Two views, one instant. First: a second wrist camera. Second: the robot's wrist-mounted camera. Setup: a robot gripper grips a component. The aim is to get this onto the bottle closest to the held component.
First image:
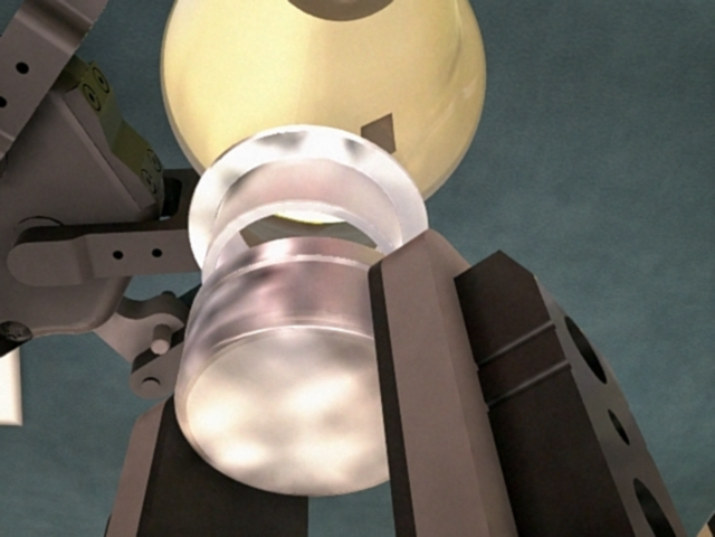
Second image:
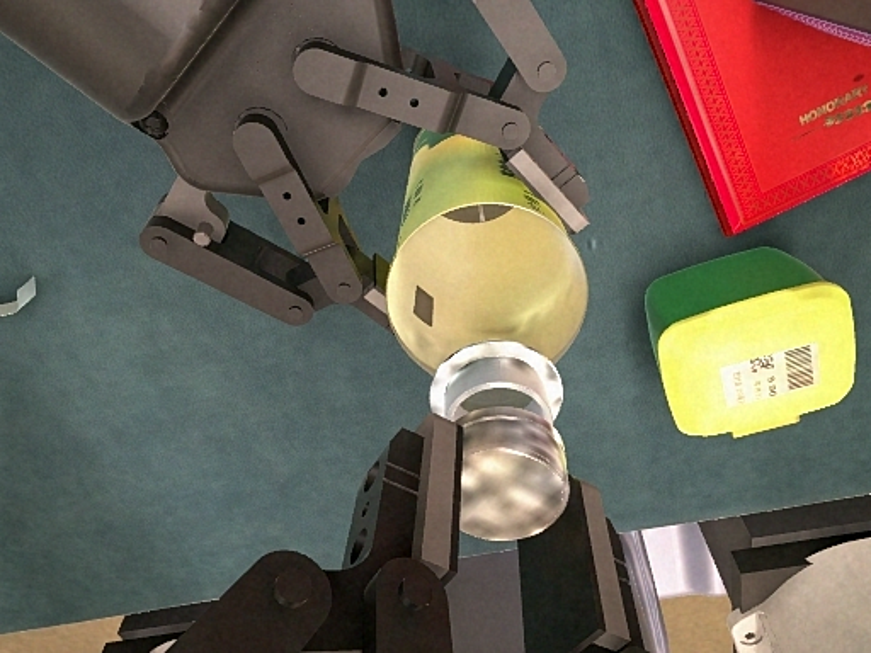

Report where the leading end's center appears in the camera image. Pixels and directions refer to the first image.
(314, 336)
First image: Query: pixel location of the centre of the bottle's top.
(303, 288)
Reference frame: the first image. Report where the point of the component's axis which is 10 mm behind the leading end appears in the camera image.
(310, 403)
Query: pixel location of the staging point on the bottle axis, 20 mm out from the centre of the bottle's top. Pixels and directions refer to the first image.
(293, 414)
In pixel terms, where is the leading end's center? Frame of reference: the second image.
(499, 456)
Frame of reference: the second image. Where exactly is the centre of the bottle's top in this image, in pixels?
(498, 427)
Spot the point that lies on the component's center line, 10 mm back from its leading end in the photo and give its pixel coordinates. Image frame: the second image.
(502, 489)
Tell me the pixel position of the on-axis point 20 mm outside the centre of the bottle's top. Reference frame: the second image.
(505, 491)
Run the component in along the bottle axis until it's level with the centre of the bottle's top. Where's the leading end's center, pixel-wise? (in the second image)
(497, 433)
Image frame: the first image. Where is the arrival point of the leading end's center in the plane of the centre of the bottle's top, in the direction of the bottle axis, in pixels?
(316, 294)
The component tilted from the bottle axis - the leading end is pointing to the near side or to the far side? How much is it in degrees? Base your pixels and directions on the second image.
0°
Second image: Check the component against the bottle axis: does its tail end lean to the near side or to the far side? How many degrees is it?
0°
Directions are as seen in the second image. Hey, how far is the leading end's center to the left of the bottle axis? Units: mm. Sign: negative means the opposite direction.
0.4
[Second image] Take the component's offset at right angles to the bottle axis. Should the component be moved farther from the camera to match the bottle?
No
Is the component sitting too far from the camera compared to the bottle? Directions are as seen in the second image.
Yes
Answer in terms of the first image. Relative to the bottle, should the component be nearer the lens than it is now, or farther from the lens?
Nearer
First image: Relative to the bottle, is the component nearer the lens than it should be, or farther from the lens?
Farther
